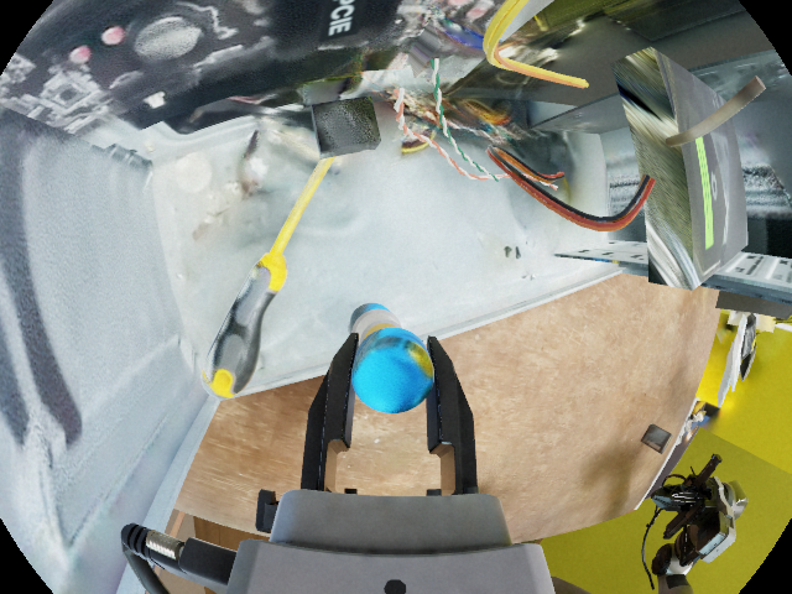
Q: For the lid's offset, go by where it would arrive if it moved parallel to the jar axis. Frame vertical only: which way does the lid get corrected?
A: Toward the bottom

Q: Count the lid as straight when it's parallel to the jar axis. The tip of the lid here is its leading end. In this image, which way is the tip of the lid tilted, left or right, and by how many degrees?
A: Right, 14 degrees

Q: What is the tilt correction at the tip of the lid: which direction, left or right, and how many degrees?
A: Left, 14°

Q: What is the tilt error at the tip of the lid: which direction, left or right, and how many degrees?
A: Right, 14°

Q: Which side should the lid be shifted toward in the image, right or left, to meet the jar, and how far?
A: Right, 4 mm

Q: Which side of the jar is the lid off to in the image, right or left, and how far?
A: Left, 4 mm

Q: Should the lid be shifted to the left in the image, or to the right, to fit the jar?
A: It should be shifted to the right.
